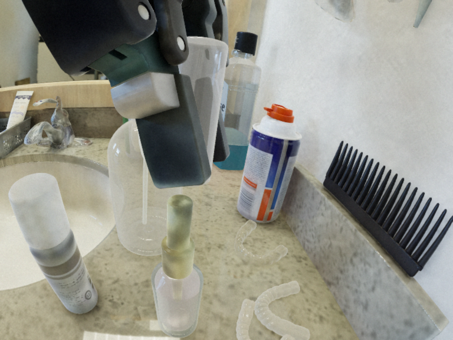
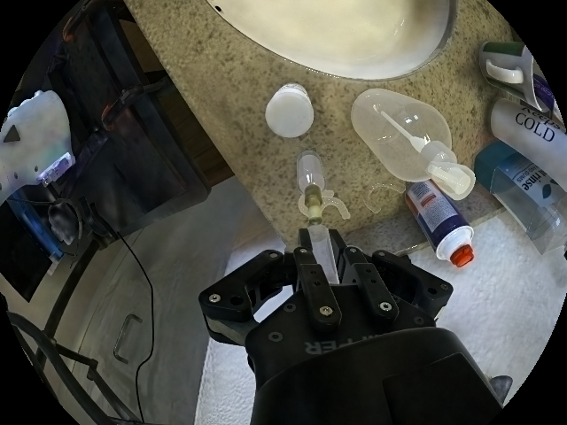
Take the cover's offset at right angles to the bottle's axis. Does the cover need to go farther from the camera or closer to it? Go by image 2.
Closer to the camera, by 2 mm.

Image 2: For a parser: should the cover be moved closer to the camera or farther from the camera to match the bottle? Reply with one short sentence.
It should be moved closer to the camera.

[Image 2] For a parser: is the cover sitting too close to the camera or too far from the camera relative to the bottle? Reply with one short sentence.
It is too far from the camera.

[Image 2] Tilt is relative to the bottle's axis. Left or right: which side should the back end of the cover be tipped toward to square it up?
Left

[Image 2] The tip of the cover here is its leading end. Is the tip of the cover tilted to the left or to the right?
The tip is tilted to the left.
